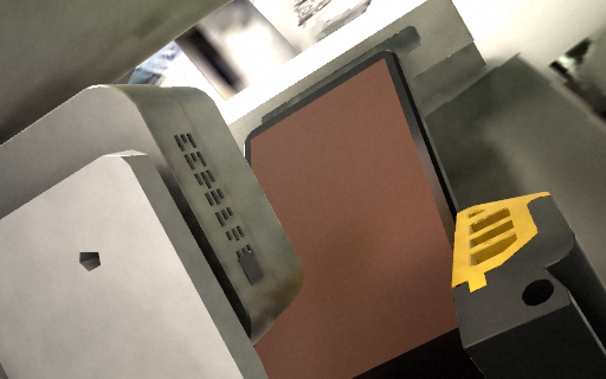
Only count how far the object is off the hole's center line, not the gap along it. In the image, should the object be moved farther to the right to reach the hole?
Yes
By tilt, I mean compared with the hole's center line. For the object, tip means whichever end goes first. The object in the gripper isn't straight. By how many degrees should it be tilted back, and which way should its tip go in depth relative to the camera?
11°, tip away from the camera
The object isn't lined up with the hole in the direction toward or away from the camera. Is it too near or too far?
Too far
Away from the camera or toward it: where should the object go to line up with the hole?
Toward it
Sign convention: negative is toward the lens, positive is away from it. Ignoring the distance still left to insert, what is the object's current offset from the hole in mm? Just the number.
7
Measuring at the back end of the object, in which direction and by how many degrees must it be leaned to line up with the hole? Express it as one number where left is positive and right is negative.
+6°
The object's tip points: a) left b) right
a
